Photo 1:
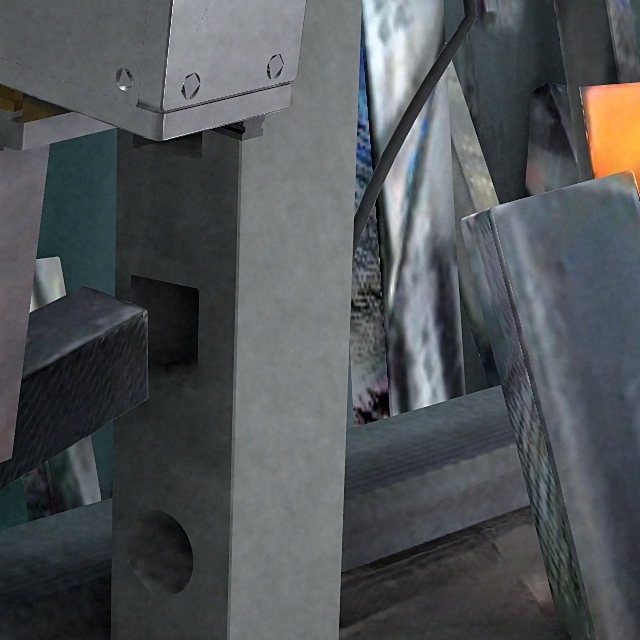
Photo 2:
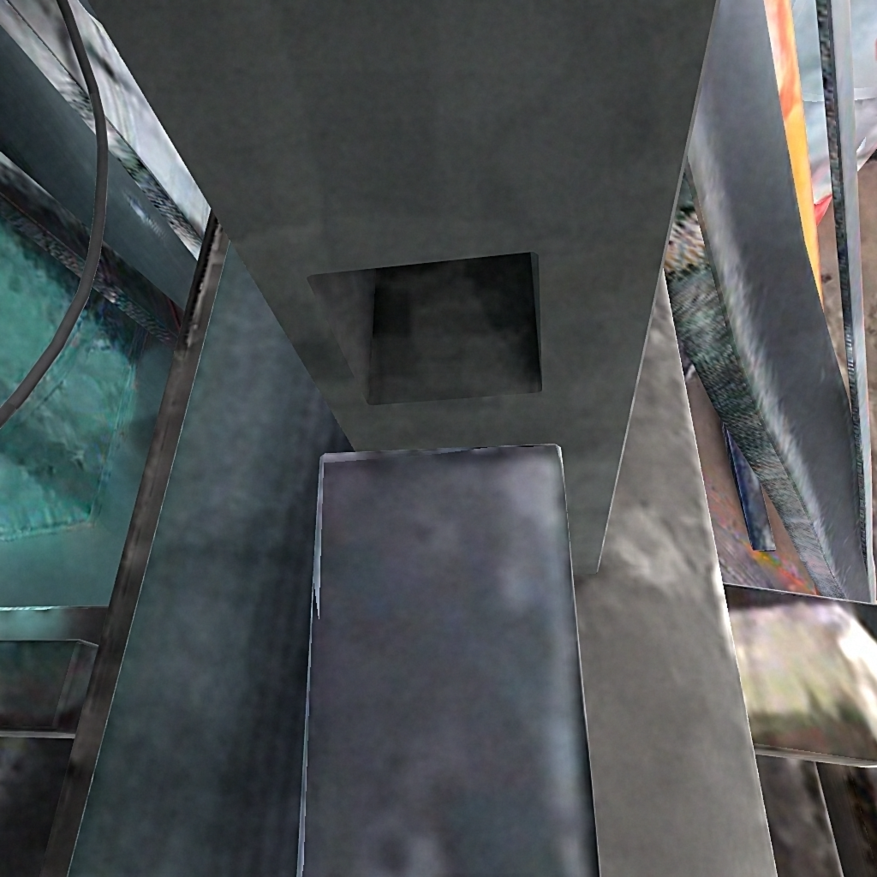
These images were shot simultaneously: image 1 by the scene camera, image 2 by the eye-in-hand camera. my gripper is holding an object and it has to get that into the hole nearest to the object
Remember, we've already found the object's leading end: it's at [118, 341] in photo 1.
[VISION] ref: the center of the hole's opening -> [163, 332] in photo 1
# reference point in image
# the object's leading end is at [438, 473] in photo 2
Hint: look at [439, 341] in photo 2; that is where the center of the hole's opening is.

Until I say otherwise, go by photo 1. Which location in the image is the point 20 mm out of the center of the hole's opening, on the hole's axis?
[112, 345]
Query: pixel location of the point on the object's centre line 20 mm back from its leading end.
[64, 370]
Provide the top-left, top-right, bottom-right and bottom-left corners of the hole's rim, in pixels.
[130, 274], [199, 289], [197, 390], [129, 374]
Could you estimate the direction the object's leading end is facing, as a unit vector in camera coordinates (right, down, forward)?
[0.62, -0.37, 0.69]
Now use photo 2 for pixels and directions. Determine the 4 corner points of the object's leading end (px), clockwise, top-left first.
[318, 444], [562, 442], [520, 494], [351, 496]
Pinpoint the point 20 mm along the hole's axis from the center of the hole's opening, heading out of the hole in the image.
[439, 496]
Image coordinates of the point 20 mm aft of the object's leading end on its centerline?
[441, 670]
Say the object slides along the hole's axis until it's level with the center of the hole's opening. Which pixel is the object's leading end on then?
[438, 338]
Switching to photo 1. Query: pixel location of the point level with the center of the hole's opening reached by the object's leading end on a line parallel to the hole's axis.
[163, 329]
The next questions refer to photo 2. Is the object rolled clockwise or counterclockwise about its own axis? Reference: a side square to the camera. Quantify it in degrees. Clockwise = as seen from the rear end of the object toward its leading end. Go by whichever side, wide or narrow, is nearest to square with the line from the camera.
1 deg clockwise
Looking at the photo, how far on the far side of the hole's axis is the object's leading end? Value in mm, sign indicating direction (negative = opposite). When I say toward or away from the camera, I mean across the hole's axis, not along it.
-1
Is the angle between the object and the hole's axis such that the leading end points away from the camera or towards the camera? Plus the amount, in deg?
13 deg towards
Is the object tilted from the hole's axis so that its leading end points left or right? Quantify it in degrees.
1 deg left
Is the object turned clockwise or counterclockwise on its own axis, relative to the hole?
clockwise
